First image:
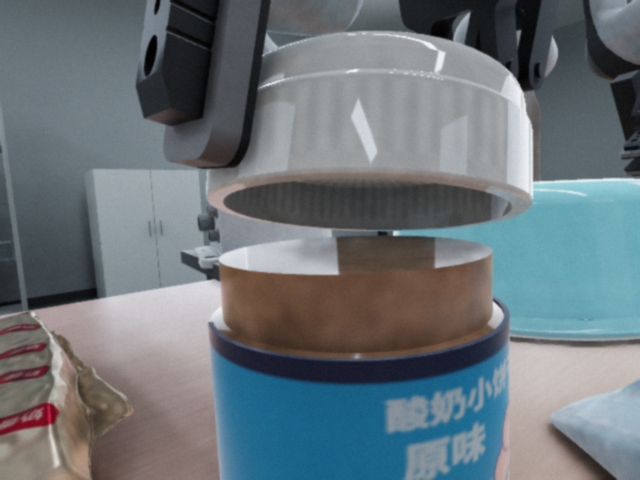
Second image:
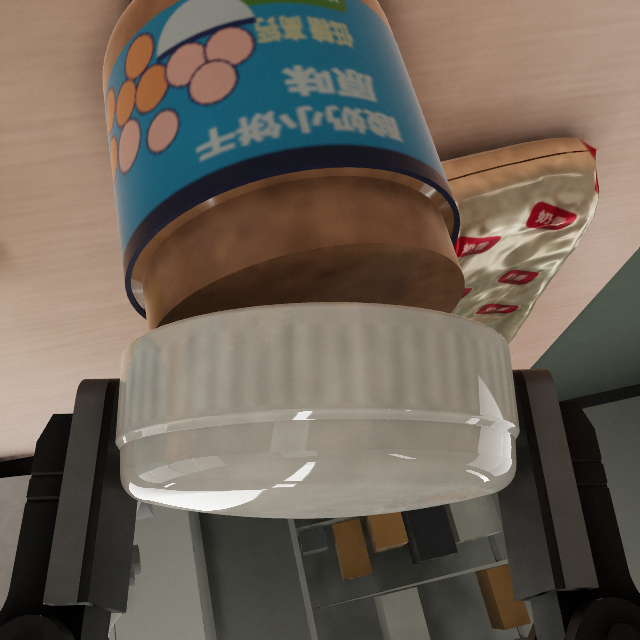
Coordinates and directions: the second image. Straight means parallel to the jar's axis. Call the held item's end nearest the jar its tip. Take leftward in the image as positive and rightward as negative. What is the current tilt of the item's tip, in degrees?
-11.5°

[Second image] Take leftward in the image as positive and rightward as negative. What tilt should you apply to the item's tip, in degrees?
11.5°

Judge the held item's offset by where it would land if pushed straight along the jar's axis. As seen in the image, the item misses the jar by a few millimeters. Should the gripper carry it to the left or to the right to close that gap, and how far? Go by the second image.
To the right, 1 mm

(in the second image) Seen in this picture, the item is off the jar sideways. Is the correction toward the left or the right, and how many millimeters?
Toward the right, 1 mm

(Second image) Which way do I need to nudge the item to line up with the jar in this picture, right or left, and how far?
Right, 1 mm

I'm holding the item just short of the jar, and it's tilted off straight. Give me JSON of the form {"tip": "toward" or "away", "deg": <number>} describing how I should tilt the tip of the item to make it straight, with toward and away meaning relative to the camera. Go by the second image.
{"tip": "away", "deg": 4.7}

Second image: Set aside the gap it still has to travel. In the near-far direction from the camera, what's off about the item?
It's too near the camera.

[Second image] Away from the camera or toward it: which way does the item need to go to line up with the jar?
away

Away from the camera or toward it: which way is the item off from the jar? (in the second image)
toward
